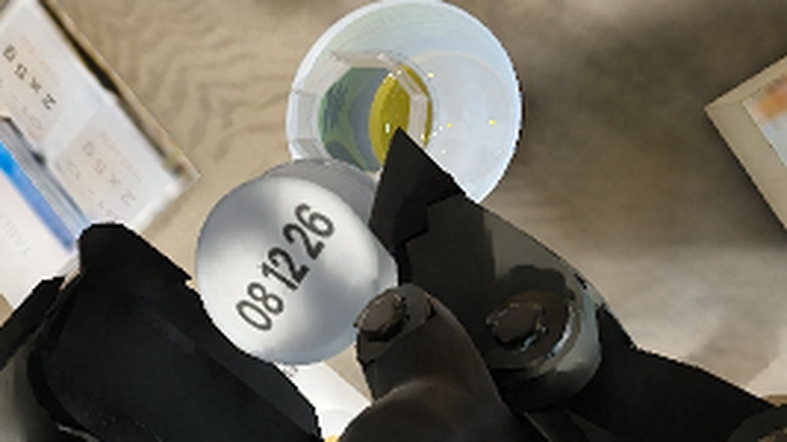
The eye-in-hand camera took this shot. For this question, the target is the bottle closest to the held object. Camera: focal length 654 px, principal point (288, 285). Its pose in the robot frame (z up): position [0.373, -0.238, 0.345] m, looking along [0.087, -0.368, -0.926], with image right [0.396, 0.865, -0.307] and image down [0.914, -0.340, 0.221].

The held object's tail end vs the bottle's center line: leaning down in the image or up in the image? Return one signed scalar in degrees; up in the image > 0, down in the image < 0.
-3
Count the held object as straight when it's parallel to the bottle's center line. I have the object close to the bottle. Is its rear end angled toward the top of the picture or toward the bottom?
Bottom
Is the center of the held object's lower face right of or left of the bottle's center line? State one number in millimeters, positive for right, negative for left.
-2.0
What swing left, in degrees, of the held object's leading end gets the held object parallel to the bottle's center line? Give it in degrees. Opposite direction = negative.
+2
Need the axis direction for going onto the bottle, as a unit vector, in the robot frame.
[0.00, 0.00, -1.00]
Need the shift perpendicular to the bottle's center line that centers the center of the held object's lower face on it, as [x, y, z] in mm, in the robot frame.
[-19.6, 11.1, 0.0]
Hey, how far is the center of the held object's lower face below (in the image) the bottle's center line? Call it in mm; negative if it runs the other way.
+22.5
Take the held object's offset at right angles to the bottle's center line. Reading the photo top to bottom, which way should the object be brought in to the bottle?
Toward the top
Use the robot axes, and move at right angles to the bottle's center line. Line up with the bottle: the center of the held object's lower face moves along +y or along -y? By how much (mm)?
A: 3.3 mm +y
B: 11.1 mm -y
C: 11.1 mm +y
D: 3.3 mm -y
C
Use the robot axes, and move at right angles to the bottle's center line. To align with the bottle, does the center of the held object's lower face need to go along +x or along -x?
-x
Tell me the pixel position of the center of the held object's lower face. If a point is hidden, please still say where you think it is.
(319, 246)
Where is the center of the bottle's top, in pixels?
(351, 119)
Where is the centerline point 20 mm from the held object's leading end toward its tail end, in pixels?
(281, 274)
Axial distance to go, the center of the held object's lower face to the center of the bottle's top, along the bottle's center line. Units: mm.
Hard to tell from nearly end-on: about 10 to 24 mm. A side view would help.
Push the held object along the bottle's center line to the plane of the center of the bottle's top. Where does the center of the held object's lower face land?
(339, 233)
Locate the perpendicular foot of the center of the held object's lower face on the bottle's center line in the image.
(331, 117)
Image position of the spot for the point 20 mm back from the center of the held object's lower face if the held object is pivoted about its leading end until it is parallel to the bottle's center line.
(284, 267)
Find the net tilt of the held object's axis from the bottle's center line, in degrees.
3 deg
